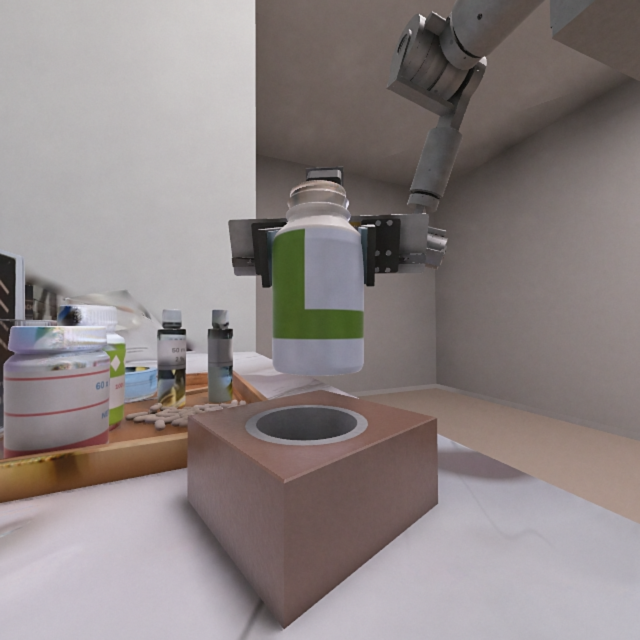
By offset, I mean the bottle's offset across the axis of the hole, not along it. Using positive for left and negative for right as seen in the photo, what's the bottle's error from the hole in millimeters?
-5.9 mm
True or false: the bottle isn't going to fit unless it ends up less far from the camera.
True
